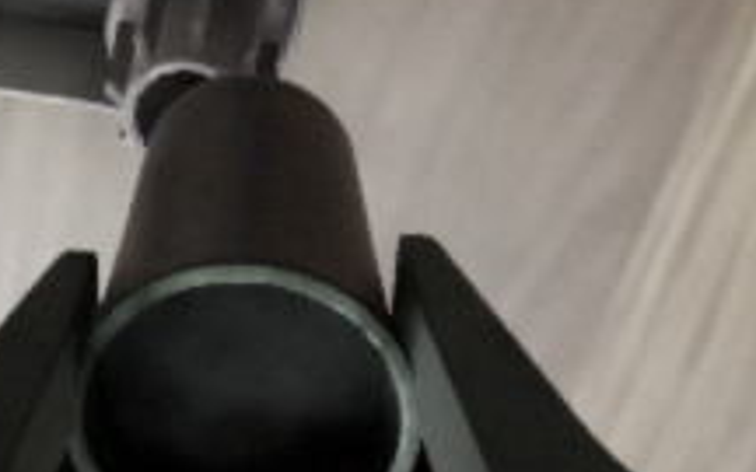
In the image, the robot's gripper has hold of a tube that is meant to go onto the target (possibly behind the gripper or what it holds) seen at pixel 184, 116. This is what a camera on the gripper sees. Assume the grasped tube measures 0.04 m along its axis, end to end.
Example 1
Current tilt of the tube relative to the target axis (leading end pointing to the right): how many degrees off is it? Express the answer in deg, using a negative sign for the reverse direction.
0
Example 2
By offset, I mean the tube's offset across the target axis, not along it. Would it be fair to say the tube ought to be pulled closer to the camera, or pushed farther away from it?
pulled
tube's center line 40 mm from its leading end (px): [241, 423]
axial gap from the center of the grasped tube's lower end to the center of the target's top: 4.8 mm
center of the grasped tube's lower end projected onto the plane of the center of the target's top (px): [251, 143]
